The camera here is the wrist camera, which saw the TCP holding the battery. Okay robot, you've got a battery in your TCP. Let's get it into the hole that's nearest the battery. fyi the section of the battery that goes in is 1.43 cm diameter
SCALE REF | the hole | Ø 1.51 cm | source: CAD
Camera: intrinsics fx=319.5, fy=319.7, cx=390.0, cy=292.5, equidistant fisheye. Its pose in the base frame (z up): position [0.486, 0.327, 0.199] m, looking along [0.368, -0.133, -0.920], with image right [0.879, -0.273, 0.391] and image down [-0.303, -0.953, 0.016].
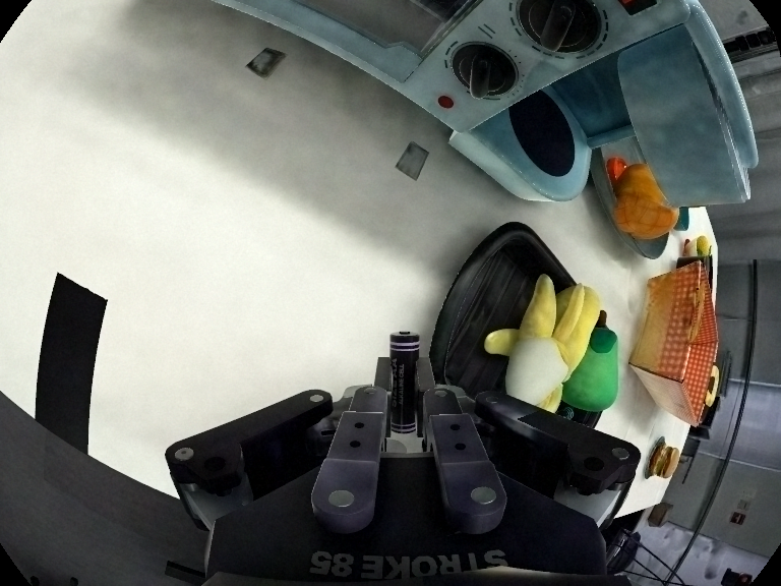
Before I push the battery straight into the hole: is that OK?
No. Tilt the battery's tail end 12° right and 8° toward the camera, pivoting on its leading end. Move the battery 2.8 mm left and 5.2 mm toward the camera. Then slide it straight in.

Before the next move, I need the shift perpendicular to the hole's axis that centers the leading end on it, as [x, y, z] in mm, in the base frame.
[-5.0, 1.4, 2.9]

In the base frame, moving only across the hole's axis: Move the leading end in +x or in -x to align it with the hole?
-x

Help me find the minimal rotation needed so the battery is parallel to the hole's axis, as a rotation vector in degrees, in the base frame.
[12, -4, -7]
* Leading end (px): (403, 428)
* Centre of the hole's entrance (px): (392, 448)
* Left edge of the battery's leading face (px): (389, 427)
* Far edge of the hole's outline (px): (394, 439)
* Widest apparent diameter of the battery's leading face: 28 px
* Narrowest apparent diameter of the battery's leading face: 12 px
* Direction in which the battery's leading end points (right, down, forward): [0.00, 1.00, 0.03]
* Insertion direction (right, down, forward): [-0.19, 0.96, 0.19]
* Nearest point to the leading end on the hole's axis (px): (396, 432)
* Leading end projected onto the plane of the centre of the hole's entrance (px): (399, 443)
